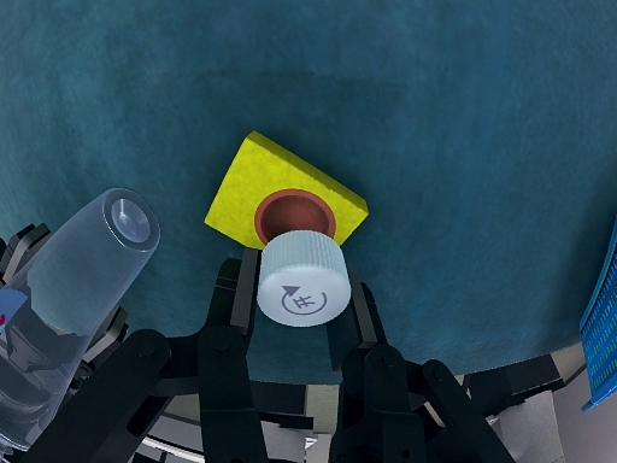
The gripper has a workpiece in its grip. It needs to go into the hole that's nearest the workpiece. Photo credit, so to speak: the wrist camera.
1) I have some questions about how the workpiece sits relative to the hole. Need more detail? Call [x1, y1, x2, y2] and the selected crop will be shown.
[220, 140, 420, 340]
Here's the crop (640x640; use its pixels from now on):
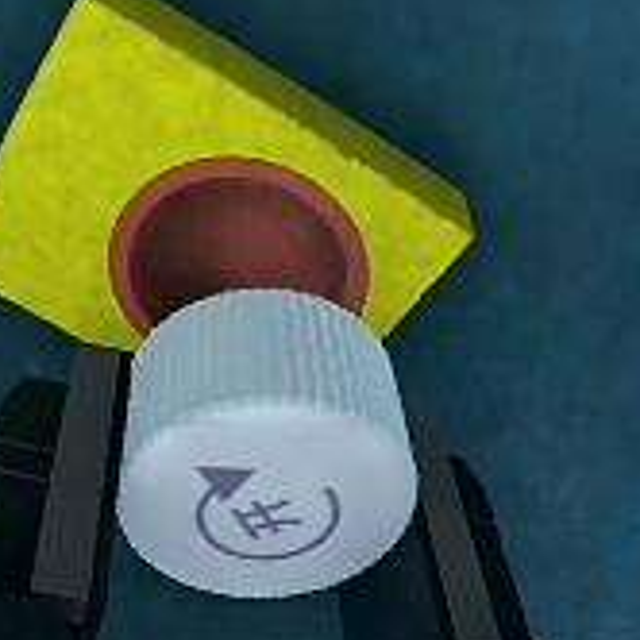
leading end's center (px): (259, 396)
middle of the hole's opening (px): (236, 276)
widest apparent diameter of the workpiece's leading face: 269 px
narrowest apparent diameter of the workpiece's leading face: 200 px
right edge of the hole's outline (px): (345, 295)
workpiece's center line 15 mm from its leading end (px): (266, 491)
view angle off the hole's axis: 33°
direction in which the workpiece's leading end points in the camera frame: [-0.06, -0.57, 0.82]
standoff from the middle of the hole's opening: 29 mm
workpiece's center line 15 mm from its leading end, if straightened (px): (247, 489)
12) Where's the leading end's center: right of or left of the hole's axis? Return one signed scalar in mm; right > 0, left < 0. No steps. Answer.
6
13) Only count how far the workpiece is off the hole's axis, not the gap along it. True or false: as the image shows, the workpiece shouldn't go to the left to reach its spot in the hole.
False
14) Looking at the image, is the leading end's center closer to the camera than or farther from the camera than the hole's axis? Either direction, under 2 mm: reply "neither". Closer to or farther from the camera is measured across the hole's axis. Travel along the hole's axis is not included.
closer
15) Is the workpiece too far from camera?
No
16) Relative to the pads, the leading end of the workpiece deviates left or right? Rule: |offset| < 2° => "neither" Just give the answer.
neither
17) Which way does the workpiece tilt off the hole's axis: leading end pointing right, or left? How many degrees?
left, 8°
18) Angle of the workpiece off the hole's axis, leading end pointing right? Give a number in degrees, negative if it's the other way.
-8
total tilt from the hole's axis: 8°
